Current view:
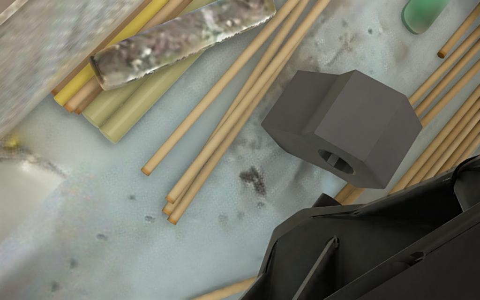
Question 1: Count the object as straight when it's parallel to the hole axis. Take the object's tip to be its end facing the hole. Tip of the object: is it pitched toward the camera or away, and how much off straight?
Toward, 4°
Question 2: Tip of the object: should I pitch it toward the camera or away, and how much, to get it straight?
Away, 4°
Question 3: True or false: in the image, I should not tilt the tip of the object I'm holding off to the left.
False
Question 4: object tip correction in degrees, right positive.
-5
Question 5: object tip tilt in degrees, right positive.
5
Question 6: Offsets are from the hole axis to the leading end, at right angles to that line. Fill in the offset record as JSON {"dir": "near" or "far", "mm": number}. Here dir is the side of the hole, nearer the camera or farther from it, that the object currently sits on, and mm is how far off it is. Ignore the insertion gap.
{"dir": "near", "mm": 9}
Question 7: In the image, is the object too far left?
No
